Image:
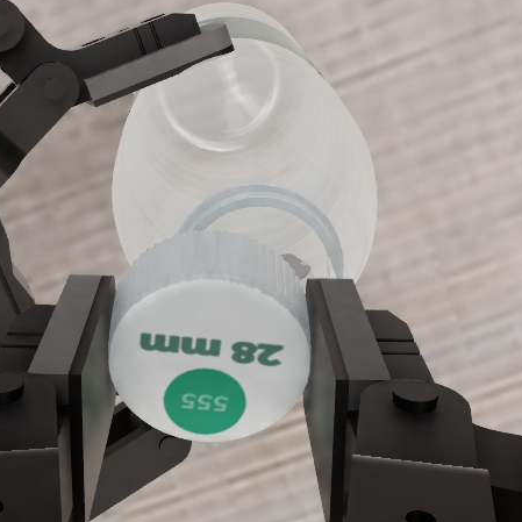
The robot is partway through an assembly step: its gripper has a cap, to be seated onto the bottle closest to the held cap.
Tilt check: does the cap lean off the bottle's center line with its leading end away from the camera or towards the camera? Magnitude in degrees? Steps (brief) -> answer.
If it were straight, the cap would be seen about 22° from end-on
It's seen about 34° from end-on
Its tail end leans 34 - 22 = 12° away from the camera, so its leading end points towards the camera
Final answer: 12 degrees towards

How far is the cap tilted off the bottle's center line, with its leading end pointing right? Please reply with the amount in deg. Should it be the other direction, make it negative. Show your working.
Leading end at (209, 313)
10 mm back along its center line: (209, 351)
If it were straight, that would be at (211, 338)
The difference has a component of 3.0 px left
At about 6.7 px/mm, that's 3.0 / 6.7 = 0.4 mm
Its tail end leans asin(0.4 / 10) = 2° that way, so its leading end points right
Final answer: 2

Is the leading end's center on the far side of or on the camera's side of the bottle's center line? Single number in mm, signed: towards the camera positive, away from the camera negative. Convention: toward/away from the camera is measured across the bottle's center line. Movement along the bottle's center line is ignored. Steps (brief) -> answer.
Leading end at (209, 313), bottle at (262, 300)
Gap along the axis ≈ 10.9 mm
Pushed straight on, it lands at (208, 289)
Its miss has a component of 16.9 px towards the camera
Scale that way ≈ 5.58 px/mm
Offset = 16.9 / 5.58 = 3.0 mm
Final answer: 3.0
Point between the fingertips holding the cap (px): (208, 351)
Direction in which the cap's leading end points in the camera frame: [0.04, -0.43, 0.90]
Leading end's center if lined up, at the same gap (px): (267, 325)
